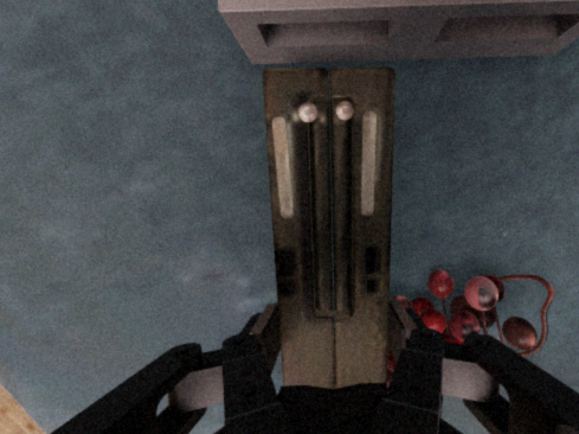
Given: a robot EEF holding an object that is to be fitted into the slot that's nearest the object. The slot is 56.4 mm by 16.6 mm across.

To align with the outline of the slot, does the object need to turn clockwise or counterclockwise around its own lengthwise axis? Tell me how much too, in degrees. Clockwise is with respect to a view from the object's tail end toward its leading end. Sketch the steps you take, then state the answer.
Across its leading end, its midline runs from (265, 74) to (391, 72)
Matched to the slot, that would run from (266, 74) to (392, 72)
So it's rolled about 1° clockwise
Answer: Counterclockwise, 1 degree

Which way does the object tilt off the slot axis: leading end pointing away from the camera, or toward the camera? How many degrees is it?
Toward, 6 degrees

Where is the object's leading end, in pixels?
(329, 73)

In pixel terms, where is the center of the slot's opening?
(326, 34)

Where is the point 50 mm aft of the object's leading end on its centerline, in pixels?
(331, 188)

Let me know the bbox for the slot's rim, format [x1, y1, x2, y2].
[256, 19, 395, 47]

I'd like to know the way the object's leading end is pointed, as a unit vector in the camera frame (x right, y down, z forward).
[-0.02, -0.98, -0.21]

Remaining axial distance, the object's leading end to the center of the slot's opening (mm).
16.3 mm

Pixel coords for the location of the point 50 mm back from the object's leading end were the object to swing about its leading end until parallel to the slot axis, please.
(332, 188)

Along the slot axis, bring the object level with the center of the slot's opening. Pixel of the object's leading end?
(328, 33)
